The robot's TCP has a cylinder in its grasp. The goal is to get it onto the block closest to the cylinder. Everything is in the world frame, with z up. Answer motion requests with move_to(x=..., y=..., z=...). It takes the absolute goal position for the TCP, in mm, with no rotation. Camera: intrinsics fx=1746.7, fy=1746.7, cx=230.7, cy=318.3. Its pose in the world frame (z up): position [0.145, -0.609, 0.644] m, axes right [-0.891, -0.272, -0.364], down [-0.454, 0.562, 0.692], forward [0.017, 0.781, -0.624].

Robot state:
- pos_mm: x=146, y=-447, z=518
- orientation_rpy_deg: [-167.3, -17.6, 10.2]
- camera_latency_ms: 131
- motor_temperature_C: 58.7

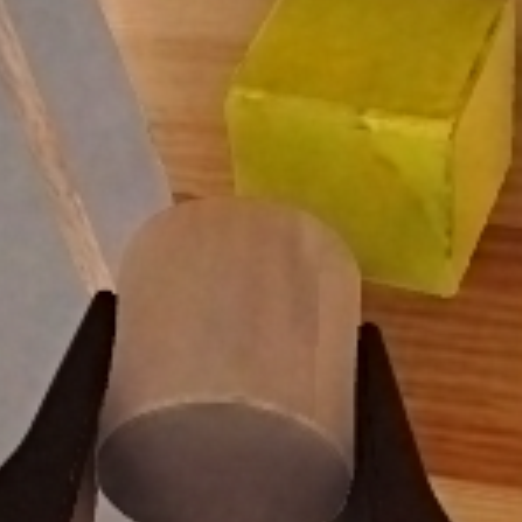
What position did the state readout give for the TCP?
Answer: x=146, y=-447, z=518
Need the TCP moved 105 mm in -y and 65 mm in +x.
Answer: move_to(x=211, y=-552, z=518)
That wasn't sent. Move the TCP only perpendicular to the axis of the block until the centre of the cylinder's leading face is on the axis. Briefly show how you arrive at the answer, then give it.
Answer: Now at x=146, y=-447, z=518
Move by x=-7, y=-2, z=0
x: 146 - 7 = 139
y: -447 - 2 = -449
z: 518 + 0 = 518
So: move_to(x=139, y=-449, z=518)
